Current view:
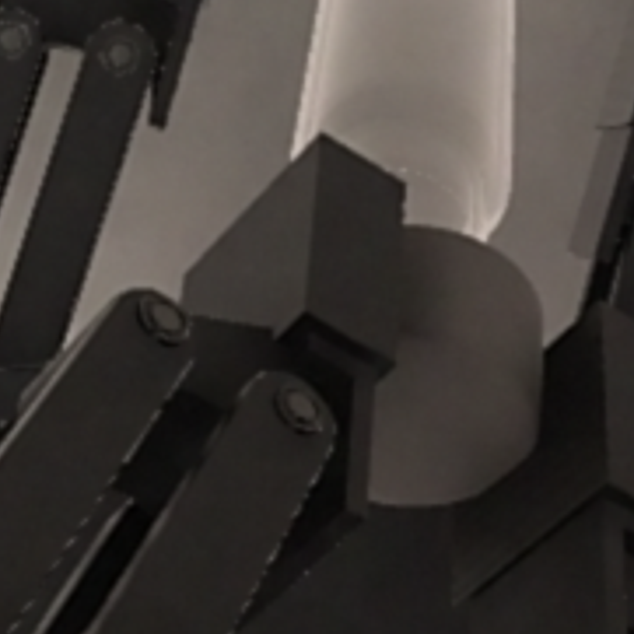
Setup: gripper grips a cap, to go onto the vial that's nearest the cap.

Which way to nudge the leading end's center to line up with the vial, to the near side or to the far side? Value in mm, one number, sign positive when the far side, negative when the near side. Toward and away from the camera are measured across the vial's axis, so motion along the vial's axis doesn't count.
+5.0
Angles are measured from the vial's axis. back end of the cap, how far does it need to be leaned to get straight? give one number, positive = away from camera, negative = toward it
-14°
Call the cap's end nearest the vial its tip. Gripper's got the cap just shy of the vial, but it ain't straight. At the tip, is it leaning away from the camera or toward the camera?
Toward
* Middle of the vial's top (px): (392, 249)
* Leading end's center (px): (414, 311)
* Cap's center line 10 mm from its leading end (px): (406, 405)
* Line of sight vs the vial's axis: 30°
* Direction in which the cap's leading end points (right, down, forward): [0.06, -0.73, 0.68]
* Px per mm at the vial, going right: 11.5
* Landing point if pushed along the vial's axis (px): (423, 201)
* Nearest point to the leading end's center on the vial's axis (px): (382, 362)
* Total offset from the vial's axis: 5.5 mm
